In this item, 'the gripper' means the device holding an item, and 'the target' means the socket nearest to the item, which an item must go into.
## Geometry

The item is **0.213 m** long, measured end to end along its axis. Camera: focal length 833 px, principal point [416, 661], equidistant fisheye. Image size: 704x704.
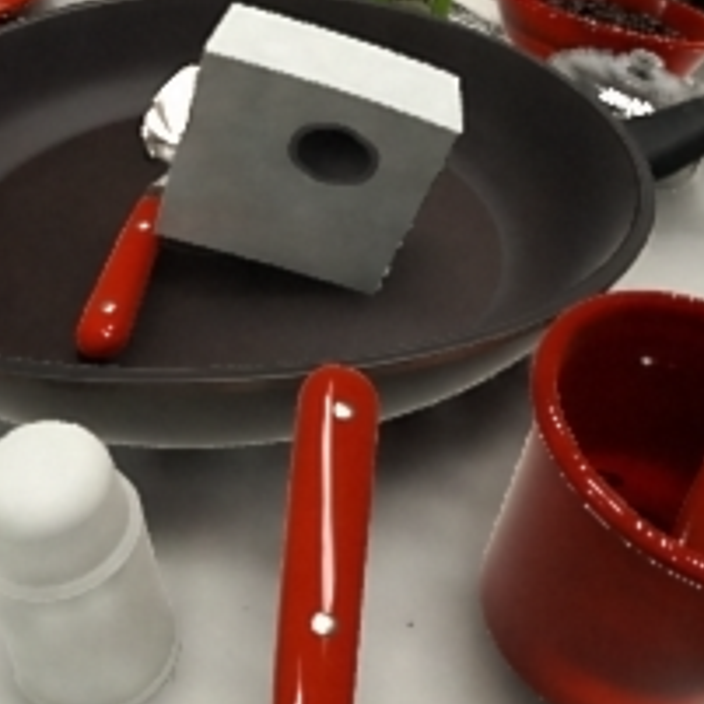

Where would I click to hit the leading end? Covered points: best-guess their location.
[342, 372]
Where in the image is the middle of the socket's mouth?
[333, 154]
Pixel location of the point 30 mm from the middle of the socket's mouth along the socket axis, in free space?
[324, 200]
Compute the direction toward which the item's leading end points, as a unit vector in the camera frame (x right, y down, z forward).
[0.01, -0.90, 0.44]
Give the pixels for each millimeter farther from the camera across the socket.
2.7
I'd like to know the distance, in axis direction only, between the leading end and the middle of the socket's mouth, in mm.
104.9 mm
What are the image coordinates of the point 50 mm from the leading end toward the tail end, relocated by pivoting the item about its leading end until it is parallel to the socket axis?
[325, 552]
